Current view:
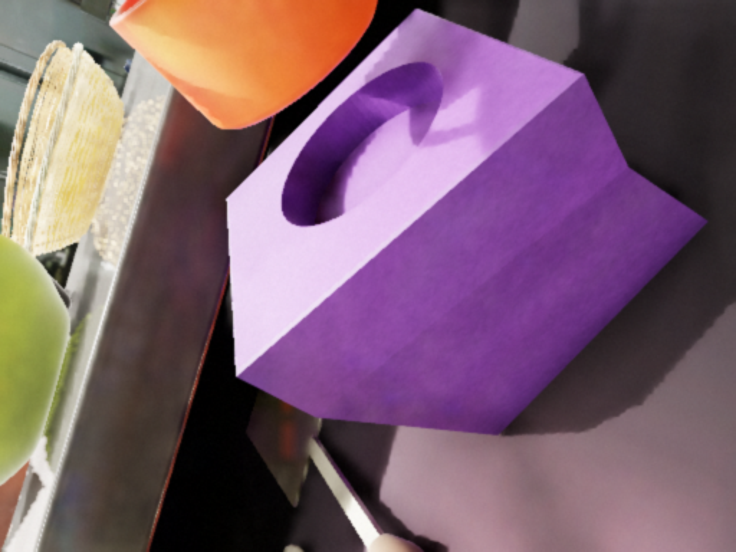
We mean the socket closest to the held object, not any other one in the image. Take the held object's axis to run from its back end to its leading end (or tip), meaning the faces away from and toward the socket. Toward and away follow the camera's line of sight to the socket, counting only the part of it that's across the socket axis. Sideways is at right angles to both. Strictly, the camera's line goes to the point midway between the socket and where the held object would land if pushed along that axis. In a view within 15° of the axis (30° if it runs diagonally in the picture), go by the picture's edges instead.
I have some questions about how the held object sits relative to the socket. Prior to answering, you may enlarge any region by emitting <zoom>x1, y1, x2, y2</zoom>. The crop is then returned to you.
<zoom>110, 0, 510, 400</zoom>
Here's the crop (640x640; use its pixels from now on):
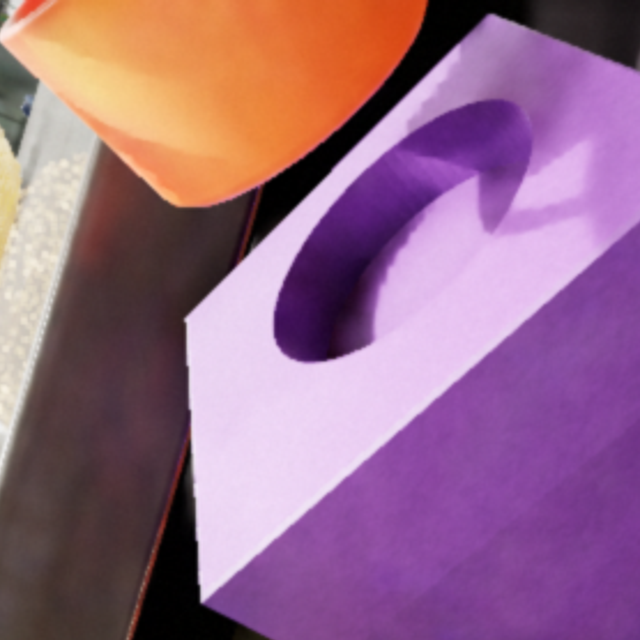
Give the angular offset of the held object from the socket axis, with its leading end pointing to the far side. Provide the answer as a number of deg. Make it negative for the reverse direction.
3.3
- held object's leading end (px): x=293, y=96
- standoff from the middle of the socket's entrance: 24.4 mm
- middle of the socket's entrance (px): x=390, y=226
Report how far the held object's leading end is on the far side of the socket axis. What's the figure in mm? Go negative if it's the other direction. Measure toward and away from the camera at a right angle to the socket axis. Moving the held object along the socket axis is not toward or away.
12.1
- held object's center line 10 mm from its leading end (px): x=255, y=45
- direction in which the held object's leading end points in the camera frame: [0.52, 0.56, 0.64]
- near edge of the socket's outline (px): x=445, y=288
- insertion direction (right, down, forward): [0.63, 0.52, 0.58]
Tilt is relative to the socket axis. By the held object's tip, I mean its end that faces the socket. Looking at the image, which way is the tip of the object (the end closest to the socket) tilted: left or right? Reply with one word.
left
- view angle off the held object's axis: 73.8 deg
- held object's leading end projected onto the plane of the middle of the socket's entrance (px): x=384, y=196
